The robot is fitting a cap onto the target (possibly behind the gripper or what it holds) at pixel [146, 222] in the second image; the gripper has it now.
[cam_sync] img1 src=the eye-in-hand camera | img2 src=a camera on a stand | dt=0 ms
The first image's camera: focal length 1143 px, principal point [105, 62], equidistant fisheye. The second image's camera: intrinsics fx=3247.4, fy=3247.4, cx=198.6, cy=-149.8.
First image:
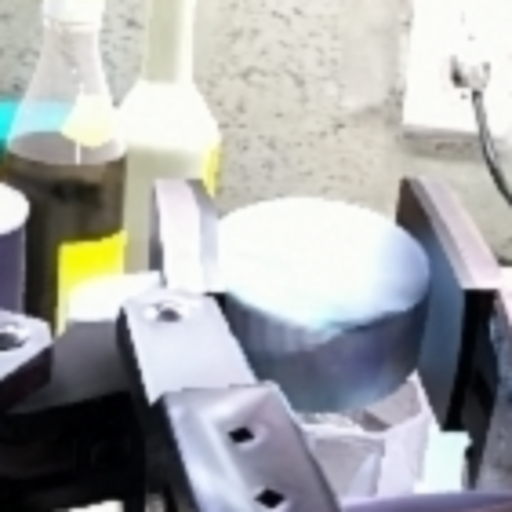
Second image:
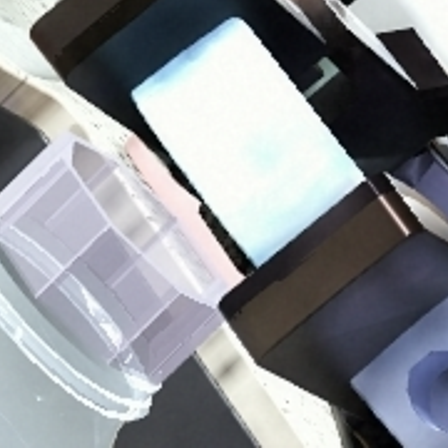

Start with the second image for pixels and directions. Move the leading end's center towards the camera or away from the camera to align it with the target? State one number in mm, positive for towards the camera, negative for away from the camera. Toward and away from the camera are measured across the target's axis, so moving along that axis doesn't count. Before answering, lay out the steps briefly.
The second image: leading end at [222, 215], target at [146, 222]
The first image: leading end at [305, 340], target at [343, 391]
Let g be the gap along the axis, d the offset away from the second image's camera, and s the offset downward in the second image
s ≈ 5.1 mm
In the second image it looks 6.3 mm out along the axis: 0.97 g + 0.23 d = 6.3
In the first image it looks -6.4 mm across the axis (right is positive): 0.63 d - 0.78 s = -6.4
Solving: g = 7.4 mm, d = -3.8 mm
Final answer: -3.8

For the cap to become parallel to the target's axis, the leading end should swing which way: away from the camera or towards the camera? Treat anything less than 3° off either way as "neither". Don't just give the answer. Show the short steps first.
If it were straight, the cap would be seen about 78° from end-on
It's seen about 88° from end-on
Its back end leans 88 - 78 = 10° away from the camera, so its leading end points towards the camera
Final answer: away

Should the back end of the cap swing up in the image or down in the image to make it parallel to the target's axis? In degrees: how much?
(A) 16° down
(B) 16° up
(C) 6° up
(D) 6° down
C

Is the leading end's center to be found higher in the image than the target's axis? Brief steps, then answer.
Leading end at [222, 215], target at [146, 222]
Gap along the axis ≈ 7.4 mm
Pushed straight on, it lands at [173, 262]
Its miss has a component of 47.9 px down in the image
Scale that way ≈ 9.38 px/mm
Offset = 47.9 / 9.38 = 5.1 mm
Final answer: no
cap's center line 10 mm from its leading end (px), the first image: [313, 282]
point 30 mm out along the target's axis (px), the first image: [370, 193]
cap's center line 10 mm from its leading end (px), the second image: [297, 157]
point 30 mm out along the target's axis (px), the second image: [344, 29]
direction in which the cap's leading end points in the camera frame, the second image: [-0.79, 0.61, -0.02]
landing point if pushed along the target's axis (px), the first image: [299, 386]

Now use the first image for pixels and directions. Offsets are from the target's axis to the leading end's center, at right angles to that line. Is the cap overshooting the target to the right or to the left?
left
